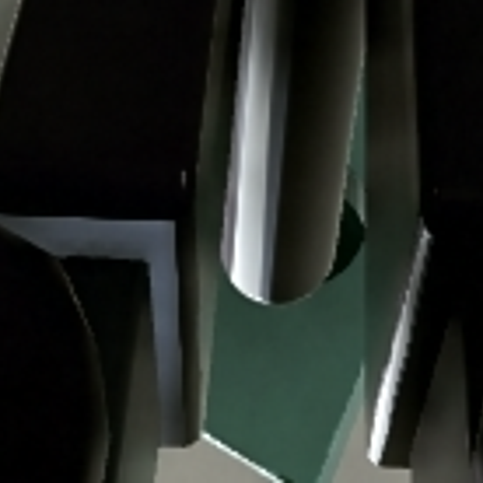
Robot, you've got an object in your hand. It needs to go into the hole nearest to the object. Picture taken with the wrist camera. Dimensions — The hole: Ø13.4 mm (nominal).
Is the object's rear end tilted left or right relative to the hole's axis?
Right
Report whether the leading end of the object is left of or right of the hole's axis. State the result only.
Left
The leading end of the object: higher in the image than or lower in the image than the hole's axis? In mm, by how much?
Lower, 6.1 mm
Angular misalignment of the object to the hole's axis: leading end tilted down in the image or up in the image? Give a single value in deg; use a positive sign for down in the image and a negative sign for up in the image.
+14
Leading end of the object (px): [277, 251]
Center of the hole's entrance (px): [304, 214]
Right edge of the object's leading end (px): [333, 253]
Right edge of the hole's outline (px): [368, 213]
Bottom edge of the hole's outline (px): [303, 287]
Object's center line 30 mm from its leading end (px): [290, 68]
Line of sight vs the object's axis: 24°
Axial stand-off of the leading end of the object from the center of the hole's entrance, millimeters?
Unclear from nearly end-on: about 6 to 20 mm. A look from the side would settle it.
